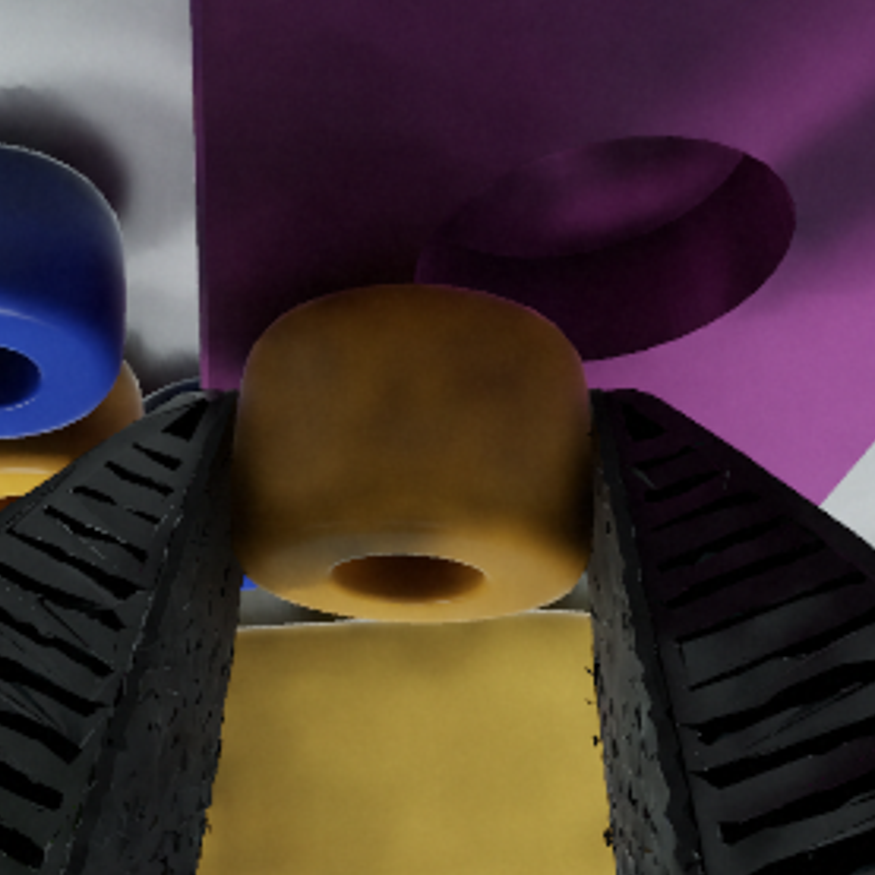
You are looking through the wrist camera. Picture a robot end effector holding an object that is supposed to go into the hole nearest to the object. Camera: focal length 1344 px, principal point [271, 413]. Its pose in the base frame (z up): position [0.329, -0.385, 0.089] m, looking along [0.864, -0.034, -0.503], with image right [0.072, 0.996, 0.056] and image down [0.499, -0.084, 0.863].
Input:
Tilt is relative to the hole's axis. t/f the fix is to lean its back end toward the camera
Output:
true

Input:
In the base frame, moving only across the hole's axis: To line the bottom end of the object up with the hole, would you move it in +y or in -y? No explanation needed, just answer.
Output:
+y

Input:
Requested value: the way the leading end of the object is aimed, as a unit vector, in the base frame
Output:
[-0.09, 0.13, -0.99]

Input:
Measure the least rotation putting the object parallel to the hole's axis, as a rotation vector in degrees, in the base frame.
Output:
[-7, -5, 0]

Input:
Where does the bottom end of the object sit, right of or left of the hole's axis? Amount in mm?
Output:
left, 15.7 mm

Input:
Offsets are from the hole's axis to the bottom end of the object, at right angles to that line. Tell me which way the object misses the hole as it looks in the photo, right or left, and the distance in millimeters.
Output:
Left, 15.7 millimeters

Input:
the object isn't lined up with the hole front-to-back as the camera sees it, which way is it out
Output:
back, away from the camera

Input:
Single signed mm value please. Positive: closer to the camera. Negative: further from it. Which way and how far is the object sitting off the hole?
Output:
-4.7

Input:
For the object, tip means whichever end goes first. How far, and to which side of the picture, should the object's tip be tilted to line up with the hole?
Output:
8° to the left

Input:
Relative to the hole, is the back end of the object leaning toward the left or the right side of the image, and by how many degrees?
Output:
Toward the left side, 8 degrees

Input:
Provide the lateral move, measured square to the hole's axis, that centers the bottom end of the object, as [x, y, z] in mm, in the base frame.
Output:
[-7.3, 14.7, 0.0]

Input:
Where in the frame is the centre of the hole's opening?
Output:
[600, 263]

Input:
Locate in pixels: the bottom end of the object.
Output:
[413, 356]

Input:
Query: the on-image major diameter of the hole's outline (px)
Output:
388 px

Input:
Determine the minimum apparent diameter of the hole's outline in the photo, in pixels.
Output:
213 px

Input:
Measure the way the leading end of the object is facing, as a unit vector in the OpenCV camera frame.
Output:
[0.07, -0.91, 0.41]

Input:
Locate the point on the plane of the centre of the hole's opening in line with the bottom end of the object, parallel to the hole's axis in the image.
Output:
[410, 331]

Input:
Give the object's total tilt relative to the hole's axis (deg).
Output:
9°
